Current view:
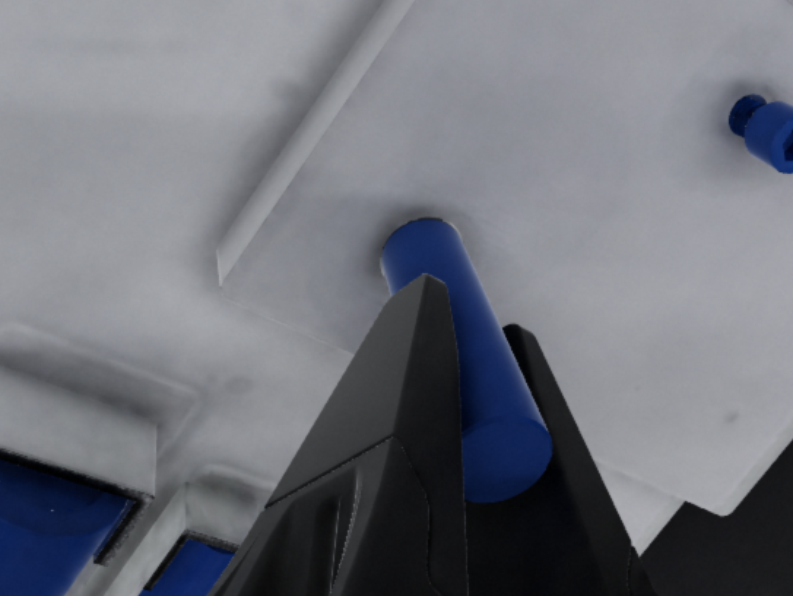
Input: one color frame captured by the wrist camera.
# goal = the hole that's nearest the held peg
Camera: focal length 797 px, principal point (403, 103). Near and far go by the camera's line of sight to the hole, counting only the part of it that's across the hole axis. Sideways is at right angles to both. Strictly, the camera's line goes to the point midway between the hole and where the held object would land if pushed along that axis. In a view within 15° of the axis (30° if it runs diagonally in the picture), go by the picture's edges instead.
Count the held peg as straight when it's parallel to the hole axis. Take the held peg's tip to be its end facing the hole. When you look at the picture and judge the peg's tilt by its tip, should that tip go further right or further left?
The tip should go further left.

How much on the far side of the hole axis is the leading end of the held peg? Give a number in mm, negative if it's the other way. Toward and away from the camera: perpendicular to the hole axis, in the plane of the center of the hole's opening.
-3.2

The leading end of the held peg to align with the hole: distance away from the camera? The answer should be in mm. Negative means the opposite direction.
+3.2

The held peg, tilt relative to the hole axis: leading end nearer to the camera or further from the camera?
Nearer

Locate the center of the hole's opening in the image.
(423, 256)

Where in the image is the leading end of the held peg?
(421, 252)

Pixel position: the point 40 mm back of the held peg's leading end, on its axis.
(479, 412)

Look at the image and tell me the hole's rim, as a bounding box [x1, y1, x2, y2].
[381, 218, 464, 294]

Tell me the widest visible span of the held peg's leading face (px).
83 px

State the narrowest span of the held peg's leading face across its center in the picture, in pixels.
67 px

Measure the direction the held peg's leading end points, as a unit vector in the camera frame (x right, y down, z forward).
[-0.18, -0.40, 0.90]

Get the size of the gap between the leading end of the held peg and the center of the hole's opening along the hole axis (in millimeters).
3.3 mm

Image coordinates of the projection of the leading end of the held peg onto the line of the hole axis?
(428, 265)

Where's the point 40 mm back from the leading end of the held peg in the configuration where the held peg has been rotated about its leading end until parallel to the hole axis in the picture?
(501, 392)

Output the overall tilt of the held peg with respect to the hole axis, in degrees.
6°
